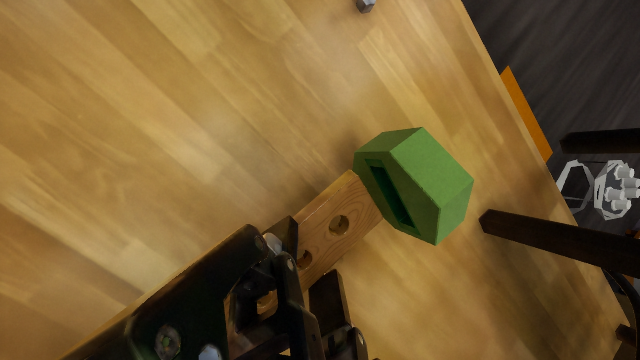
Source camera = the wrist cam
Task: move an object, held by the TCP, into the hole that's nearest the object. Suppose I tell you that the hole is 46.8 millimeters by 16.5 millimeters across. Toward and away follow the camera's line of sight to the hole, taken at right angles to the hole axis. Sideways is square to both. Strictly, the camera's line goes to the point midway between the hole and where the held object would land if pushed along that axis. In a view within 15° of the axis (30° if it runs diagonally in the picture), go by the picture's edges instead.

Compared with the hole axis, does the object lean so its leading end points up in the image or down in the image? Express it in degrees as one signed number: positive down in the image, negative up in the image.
-4
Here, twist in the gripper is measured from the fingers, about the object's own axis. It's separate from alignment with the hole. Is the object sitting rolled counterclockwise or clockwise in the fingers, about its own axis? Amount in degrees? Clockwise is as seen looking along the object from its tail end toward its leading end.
Clockwise, 9°
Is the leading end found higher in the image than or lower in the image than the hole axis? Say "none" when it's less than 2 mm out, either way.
Higher
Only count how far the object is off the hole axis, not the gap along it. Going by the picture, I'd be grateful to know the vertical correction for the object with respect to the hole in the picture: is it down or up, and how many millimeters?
Down, 11.2 mm
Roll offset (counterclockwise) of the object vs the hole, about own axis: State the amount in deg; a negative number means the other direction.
-13
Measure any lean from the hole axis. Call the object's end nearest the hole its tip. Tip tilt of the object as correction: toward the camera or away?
As correction, the tip should be tilted 6° away from the camera.
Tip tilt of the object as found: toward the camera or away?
As found, the tip is tilted 6° toward the camera.
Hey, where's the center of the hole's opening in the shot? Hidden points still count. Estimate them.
[392, 197]
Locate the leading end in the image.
[368, 193]
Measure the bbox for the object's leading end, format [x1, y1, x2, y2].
[351, 168, 384, 214]
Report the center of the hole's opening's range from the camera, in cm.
17.5 cm
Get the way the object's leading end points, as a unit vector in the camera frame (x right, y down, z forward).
[0.75, -0.64, 0.16]
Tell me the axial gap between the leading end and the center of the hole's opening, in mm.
11.3 mm
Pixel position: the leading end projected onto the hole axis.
[379, 207]
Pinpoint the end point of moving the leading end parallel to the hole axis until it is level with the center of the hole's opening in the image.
[381, 183]
